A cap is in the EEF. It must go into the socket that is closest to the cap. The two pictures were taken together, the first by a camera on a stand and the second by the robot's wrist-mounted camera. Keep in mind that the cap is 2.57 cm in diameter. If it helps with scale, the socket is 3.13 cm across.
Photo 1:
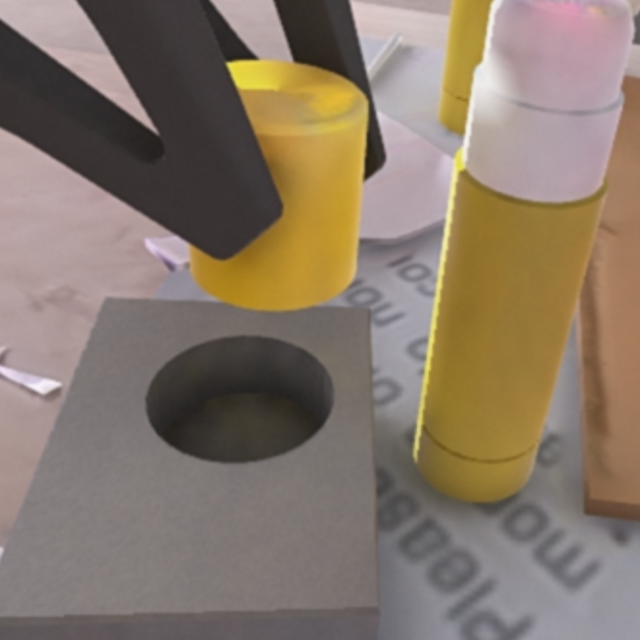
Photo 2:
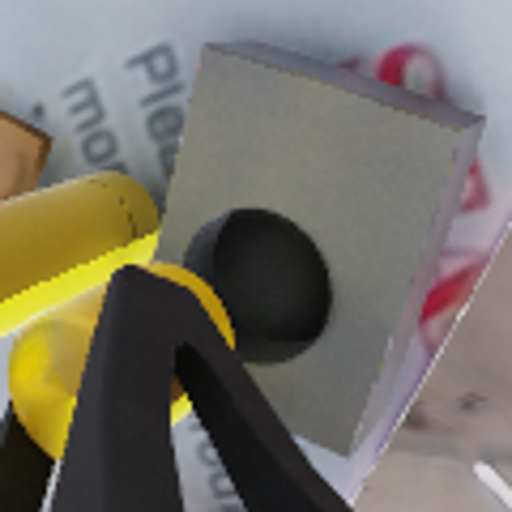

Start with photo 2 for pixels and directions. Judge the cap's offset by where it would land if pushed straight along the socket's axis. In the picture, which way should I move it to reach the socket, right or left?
right
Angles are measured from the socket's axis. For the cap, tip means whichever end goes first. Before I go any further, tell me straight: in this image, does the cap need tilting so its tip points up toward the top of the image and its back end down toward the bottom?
No
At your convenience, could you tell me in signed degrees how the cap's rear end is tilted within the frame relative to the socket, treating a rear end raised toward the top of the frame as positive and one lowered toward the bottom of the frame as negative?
-2°
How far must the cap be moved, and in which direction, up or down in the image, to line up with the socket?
2.5 mm up
